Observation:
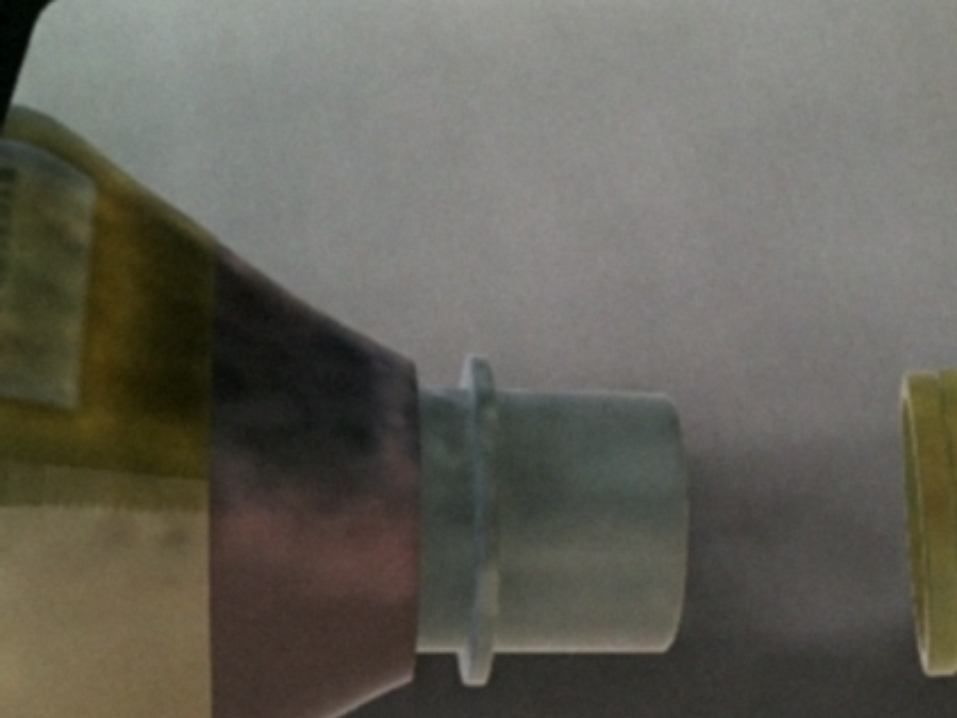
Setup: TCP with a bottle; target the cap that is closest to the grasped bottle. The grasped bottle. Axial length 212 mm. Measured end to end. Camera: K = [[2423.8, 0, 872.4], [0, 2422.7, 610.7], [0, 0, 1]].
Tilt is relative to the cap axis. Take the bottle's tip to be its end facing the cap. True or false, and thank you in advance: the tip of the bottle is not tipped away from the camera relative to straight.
False

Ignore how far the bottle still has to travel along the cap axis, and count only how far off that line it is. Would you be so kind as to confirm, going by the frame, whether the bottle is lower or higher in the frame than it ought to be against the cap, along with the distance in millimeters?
Higher, 2 mm

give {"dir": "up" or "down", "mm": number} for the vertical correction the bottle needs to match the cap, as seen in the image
{"dir": "down", "mm": 2}

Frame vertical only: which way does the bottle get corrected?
Toward the bottom

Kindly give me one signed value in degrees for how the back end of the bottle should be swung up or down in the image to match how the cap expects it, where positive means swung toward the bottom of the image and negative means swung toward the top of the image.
+5°

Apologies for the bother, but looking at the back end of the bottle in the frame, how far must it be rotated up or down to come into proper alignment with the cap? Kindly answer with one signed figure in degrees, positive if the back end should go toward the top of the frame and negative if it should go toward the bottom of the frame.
-5°

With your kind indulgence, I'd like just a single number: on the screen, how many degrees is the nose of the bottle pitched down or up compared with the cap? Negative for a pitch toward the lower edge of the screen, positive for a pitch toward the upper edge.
-5°
